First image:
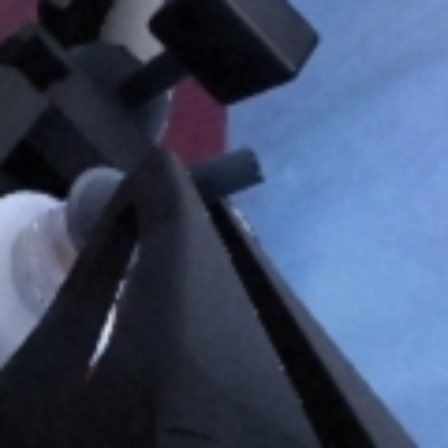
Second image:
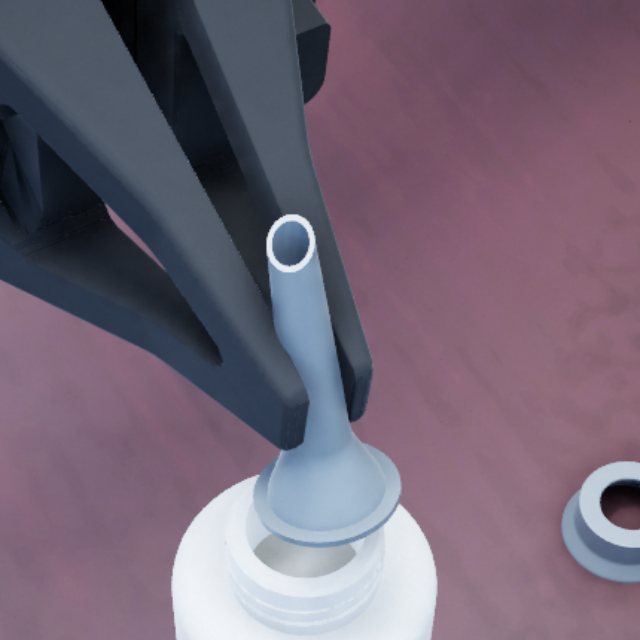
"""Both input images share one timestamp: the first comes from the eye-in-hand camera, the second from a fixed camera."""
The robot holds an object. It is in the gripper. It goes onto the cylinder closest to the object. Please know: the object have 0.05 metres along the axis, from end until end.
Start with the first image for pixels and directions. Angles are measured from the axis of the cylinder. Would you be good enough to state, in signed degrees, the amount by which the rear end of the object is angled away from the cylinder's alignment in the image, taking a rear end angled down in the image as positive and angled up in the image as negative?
+8°
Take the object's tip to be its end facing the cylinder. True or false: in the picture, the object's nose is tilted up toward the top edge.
True
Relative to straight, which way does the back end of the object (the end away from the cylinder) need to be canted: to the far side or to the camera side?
Far side
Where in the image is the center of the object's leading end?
(107, 218)
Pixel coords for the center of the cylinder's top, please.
(86, 250)
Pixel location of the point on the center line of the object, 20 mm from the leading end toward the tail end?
(162, 198)
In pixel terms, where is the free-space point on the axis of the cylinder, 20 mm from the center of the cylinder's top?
(143, 213)
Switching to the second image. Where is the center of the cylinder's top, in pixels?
(305, 525)
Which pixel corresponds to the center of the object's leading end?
(327, 494)
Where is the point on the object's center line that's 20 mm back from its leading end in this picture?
(312, 395)
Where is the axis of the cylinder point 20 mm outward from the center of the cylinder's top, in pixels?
(305, 453)
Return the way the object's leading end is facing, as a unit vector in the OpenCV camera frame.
[0.14, 0.69, 0.71]
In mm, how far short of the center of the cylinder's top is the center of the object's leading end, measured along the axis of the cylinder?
9.9 mm
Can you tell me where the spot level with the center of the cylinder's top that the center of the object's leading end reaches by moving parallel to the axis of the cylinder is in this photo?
(326, 529)
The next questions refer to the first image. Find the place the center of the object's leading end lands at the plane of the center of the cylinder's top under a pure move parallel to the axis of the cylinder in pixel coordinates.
(79, 236)
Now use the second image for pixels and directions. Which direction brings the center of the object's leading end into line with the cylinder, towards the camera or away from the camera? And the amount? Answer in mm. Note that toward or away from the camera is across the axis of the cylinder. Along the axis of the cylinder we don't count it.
0.6 mm away
